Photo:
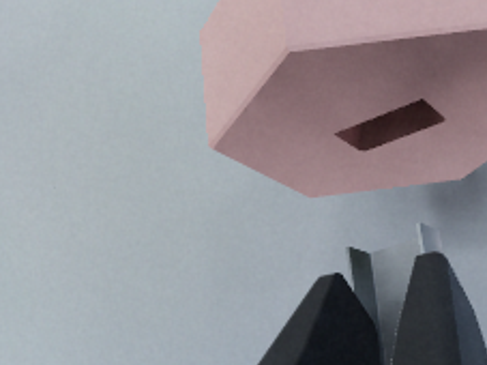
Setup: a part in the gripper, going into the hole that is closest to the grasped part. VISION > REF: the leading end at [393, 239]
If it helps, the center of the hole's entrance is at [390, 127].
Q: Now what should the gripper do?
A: Twist the part 6 degrees clockwise, as seen from its rear end. Move the part 2.4 mm right and 5.2 mm farther from the camera. Then push it straight in.
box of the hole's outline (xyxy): [333, 98, 447, 152]
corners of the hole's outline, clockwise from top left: [333, 133], [422, 98], [447, 120], [362, 152]
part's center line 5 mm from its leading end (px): [398, 273]
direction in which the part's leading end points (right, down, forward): [-0.12, -0.93, 0.35]
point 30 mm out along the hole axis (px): [422, 313]
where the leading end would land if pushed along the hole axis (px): [372, 114]
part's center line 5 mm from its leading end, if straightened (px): [398, 272]
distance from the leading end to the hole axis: 5.7 mm
